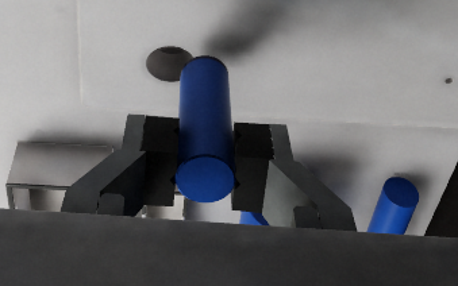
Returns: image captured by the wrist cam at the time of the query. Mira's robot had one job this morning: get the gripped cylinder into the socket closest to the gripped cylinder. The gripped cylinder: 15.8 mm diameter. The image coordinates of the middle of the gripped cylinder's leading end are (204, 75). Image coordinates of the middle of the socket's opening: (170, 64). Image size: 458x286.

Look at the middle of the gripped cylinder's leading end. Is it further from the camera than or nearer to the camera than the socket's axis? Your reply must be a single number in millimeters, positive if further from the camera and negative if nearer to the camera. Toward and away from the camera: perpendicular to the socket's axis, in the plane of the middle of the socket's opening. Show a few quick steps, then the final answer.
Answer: Leading end at (204, 75), socket at (170, 64)
Gap along the axis ≈ 8.4 mm
Pushed straight in, it lands at (204, 57)
Its miss has a component of 8.3 px nearer to the camera
Scale that way ≈ 2.12 px/mm
Offset = 8.3 / 2.12 = 3.9 mm
So: -3.9

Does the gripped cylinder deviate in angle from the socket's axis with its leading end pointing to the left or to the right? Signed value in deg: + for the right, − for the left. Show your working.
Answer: Leading end at (204, 75)
30 mm back along its center line: (205, 133)
If it were straight, that would be at (204, 151)
The difference has a component of 0.4 px to the left
At about 3.47 px/mm, that's 0.4 / 3.47 = 0.1 mm
Its rear end leans asin(0.1 / 30) = 0° that way
So: 0

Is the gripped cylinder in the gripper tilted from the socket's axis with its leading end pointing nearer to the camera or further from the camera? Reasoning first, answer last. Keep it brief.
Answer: If it were straight, the gripped cylinder would be seen about 46° from end-on
It's seen about 33° from end-on
Its rear end leans 46 - 33 = 13° nearer to the camera, so its leading end points further from the camera
So: Further

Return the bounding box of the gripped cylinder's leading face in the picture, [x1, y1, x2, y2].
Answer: [180, 54, 228, 96]

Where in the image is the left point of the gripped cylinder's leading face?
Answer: (180, 74)

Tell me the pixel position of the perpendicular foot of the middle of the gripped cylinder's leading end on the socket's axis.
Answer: (169, 83)
